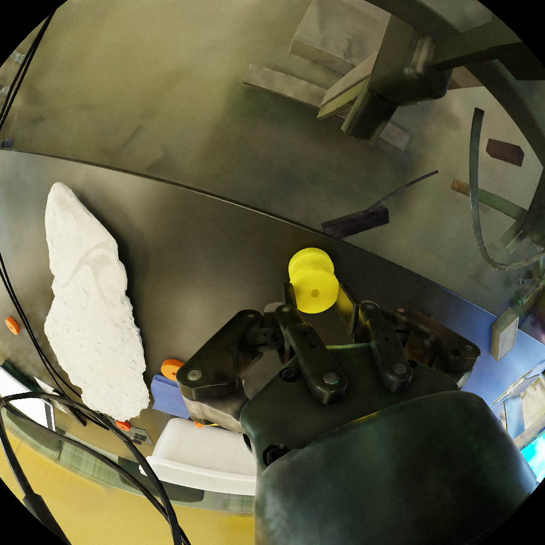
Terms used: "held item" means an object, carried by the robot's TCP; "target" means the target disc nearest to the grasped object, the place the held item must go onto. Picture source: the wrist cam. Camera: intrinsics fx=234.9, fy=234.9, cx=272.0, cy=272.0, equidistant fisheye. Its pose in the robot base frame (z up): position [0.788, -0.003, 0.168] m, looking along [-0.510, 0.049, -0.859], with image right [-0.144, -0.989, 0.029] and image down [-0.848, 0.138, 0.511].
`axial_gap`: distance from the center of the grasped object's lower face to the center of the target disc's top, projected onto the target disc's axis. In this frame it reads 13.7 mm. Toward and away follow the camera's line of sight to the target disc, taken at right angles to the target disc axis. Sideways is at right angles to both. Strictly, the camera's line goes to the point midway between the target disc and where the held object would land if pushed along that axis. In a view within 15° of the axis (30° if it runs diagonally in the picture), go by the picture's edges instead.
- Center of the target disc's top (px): (312, 273)
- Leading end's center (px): (312, 285)
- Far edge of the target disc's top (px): (317, 291)
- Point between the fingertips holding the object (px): (313, 293)
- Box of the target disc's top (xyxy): [289, 253, 334, 292]
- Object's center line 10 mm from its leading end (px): (315, 292)
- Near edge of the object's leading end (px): (305, 265)
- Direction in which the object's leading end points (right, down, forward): [-0.03, -0.44, 0.90]
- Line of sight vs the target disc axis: 33 degrees
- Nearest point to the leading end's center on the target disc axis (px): (315, 283)
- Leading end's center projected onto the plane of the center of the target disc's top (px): (309, 276)

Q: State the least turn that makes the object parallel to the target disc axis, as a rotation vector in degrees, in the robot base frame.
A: [-1, -5, 0]

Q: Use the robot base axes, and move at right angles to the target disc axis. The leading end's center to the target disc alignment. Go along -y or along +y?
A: -y

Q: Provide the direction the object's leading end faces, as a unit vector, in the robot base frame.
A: [-0.08, 0.01, -1.00]

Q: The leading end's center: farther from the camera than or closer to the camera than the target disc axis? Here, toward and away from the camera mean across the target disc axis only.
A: Farther

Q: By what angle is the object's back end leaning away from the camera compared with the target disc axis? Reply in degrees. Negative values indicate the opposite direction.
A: -4

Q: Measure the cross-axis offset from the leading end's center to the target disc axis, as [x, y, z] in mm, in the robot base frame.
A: [2.0, -2.2, 0.0]
